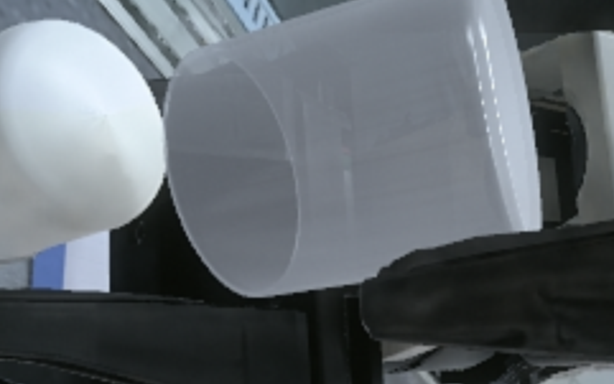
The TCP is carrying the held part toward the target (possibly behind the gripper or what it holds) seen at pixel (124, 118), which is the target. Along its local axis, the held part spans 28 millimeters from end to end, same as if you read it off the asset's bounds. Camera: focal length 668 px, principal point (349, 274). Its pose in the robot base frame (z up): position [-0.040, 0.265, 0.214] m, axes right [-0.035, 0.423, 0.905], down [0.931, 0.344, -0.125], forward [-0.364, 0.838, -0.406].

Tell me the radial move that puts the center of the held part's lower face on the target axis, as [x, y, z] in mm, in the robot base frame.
[-7.9, -3.8, 0.0]

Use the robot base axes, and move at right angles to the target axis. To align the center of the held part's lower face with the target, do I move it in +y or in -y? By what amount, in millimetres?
-y, 4 mm

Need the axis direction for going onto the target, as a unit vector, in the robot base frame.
[0.00, 0.00, -1.00]

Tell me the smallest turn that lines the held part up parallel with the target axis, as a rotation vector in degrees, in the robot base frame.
[1, 1, 0]

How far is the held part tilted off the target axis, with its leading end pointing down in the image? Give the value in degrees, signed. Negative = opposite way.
0.0

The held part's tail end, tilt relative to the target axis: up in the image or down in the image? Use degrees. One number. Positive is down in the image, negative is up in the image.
0.0

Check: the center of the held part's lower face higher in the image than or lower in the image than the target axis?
Lower

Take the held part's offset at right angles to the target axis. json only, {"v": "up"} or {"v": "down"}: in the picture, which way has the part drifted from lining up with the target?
{"v": "down"}

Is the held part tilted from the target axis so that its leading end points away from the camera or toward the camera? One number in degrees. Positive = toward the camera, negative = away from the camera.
1.8

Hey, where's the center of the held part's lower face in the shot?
(242, 174)

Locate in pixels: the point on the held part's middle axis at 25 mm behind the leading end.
(484, 119)

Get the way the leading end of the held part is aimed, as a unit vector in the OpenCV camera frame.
[-0.92, 0.14, 0.38]

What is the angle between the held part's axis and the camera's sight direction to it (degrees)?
60.4°

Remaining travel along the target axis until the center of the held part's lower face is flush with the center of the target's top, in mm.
14 mm

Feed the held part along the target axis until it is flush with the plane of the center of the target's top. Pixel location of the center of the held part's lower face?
(137, 197)
